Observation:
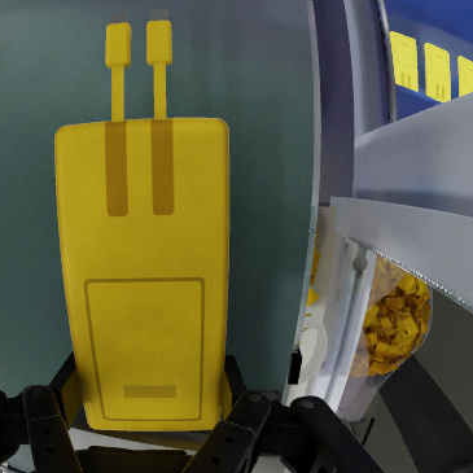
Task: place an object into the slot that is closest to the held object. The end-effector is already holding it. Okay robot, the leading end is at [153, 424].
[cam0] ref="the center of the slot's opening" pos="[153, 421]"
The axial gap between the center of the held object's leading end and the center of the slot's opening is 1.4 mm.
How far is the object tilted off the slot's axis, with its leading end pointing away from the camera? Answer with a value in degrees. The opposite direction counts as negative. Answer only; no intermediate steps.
0
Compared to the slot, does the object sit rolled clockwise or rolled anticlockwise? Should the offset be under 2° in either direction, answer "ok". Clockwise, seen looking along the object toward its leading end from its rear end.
anticlockwise
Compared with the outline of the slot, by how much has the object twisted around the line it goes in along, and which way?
Anticlockwise, 12°.
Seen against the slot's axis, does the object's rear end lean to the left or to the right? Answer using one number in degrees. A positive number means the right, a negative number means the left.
-1
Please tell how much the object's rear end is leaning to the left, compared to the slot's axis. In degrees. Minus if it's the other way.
1
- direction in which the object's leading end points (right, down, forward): [0.02, 0.96, 0.28]
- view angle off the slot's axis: 48°
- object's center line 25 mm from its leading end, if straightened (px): [151, 386]
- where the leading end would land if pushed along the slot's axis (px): [153, 426]
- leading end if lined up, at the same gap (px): [153, 419]
